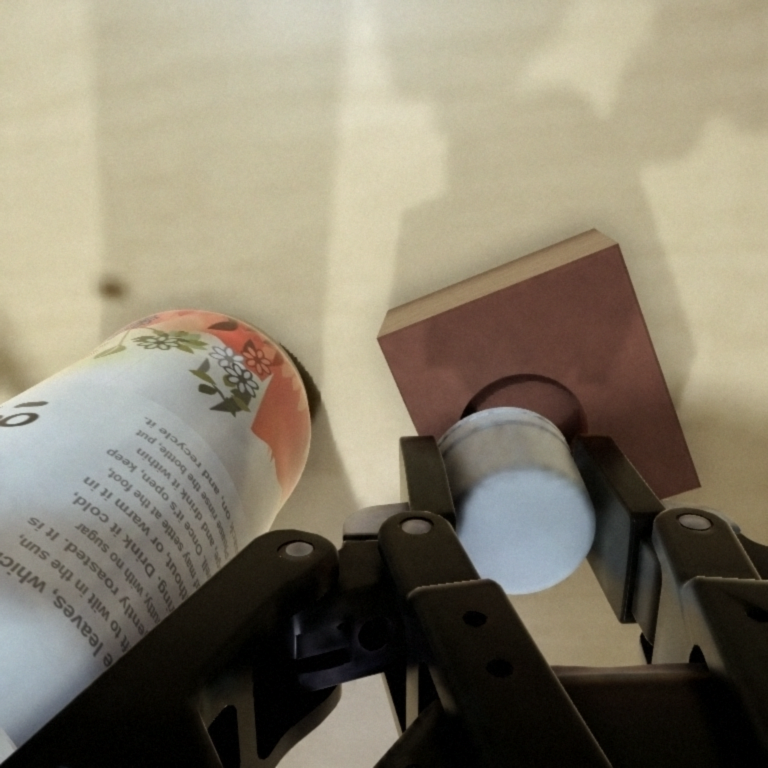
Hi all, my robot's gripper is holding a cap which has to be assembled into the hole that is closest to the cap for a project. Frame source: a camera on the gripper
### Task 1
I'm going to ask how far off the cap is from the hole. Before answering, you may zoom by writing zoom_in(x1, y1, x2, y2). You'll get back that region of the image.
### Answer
zoom_in(388, 280, 768, 660)
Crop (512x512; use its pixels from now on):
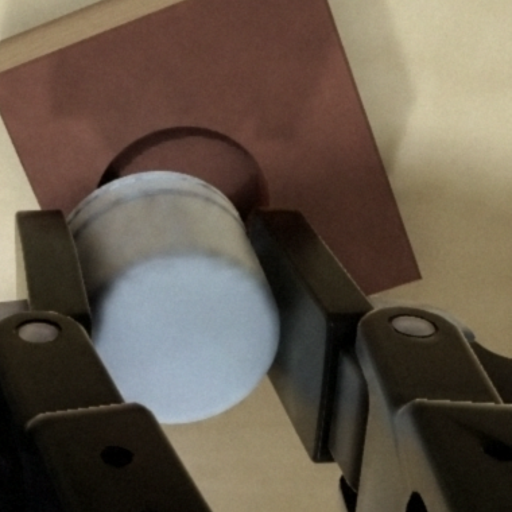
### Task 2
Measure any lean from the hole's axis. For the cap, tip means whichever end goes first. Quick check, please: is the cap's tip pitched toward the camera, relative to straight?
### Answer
Yes
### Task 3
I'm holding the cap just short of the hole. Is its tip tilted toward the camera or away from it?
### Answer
Toward the camera.
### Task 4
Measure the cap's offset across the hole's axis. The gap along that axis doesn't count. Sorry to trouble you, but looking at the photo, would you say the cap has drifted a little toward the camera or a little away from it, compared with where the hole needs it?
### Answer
toward
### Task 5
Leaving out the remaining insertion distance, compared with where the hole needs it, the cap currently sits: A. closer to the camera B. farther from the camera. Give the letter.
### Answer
A
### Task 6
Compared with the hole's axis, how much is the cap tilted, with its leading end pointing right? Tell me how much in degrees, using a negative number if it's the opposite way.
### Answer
-5
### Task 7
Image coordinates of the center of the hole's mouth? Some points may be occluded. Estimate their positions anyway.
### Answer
[180, 209]
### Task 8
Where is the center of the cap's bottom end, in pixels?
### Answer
[148, 257]
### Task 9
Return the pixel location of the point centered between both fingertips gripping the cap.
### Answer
[152, 265]
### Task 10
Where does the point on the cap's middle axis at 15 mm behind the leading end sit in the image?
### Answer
[165, 306]
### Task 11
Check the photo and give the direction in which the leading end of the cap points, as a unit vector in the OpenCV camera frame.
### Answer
[-0.03, -0.39, 0.92]
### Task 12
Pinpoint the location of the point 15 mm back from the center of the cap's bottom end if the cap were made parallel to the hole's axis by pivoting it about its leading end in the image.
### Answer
[153, 297]
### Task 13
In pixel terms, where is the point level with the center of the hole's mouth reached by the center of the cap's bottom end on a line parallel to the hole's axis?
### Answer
[141, 199]
